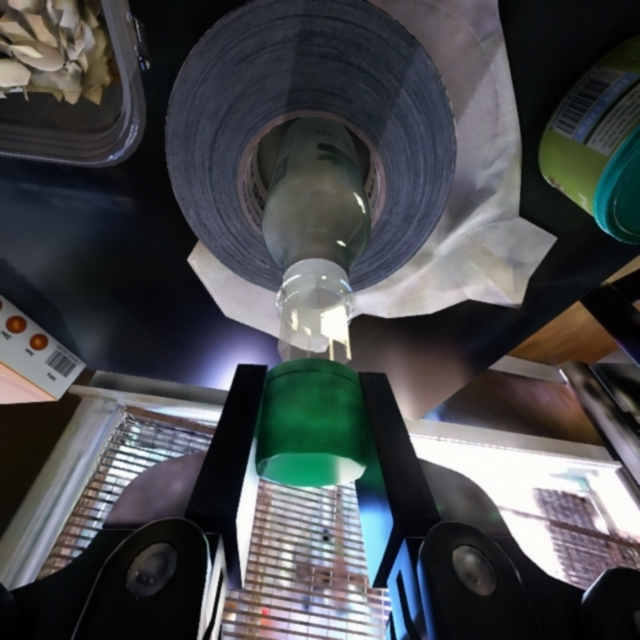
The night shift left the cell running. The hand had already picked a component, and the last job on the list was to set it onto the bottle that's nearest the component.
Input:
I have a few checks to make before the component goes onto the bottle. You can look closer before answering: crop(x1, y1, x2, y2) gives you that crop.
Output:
crop(190, 290, 440, 540)
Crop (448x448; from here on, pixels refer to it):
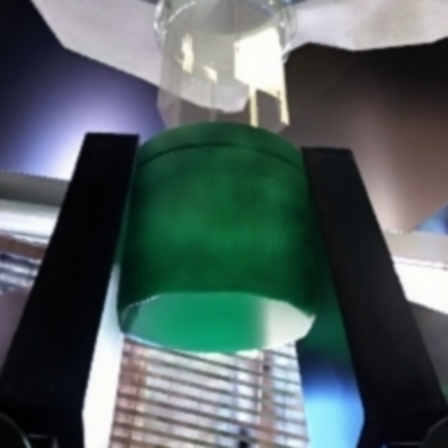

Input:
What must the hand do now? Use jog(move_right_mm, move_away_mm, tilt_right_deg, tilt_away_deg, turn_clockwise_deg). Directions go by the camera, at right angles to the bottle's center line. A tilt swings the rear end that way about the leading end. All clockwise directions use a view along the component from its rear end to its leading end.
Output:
jog(0.7, -0.7, 0, 1, 0)
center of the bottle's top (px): (223, 115)
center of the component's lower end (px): (218, 172)
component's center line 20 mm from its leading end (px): (215, 319)
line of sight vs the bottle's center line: 54°
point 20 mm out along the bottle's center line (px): (222, 239)
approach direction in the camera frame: [0.00, -0.73, 0.68]
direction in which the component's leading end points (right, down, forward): [0.00, -0.72, 0.69]
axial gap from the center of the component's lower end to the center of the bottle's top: 10 mm
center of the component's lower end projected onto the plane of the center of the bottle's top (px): (219, 118)
